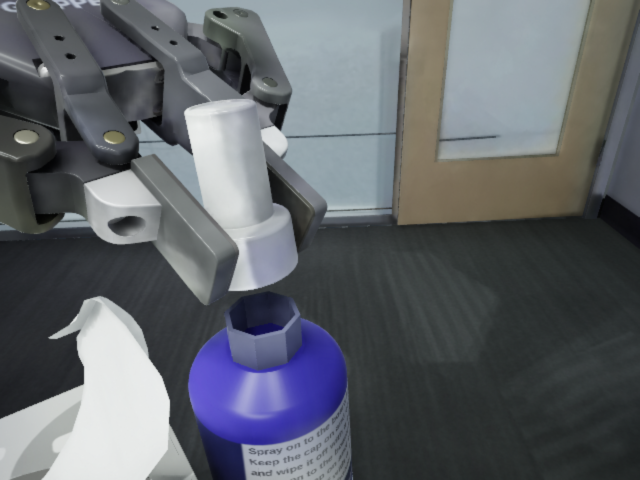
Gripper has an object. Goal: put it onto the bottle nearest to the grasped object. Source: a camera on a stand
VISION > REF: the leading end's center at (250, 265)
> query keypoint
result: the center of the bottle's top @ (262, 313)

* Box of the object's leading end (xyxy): [201, 243, 298, 291]
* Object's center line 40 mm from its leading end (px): (225, 130)
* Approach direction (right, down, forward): [0.03, 0.88, 0.48]
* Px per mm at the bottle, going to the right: 3.4
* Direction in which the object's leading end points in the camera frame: [0.10, 0.90, 0.43]
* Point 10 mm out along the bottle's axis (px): (258, 286)
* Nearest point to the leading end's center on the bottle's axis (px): (257, 274)
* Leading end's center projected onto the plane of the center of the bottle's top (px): (254, 304)
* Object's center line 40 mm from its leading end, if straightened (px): (234, 131)
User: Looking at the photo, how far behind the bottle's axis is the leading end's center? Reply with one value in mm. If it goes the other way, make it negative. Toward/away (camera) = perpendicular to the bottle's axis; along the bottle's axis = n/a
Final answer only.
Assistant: 5.2
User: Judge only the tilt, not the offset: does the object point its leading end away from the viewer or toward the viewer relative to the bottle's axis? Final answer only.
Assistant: Toward
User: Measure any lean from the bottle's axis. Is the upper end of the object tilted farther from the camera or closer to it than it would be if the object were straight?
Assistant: farther
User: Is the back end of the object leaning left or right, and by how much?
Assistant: Left, 3°
